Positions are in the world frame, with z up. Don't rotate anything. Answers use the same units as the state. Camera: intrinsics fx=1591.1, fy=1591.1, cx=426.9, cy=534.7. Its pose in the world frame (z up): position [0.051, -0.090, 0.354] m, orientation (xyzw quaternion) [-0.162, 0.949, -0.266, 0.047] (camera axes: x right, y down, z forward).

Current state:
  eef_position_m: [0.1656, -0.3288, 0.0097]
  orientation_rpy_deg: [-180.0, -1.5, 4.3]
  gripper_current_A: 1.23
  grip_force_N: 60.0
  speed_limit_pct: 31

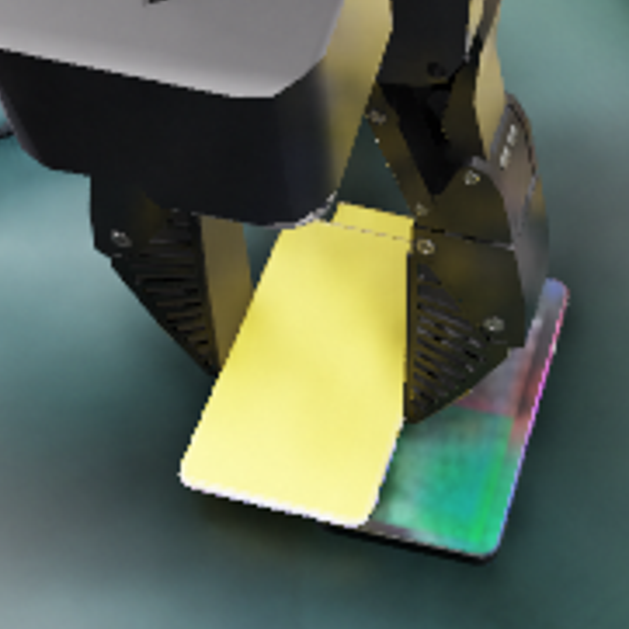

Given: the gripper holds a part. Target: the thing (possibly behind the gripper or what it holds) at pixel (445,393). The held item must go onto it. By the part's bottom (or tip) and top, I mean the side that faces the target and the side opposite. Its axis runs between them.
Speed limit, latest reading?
31%
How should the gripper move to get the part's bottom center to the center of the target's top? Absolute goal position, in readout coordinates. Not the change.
[0.1332, -0.3343, 0.0039]
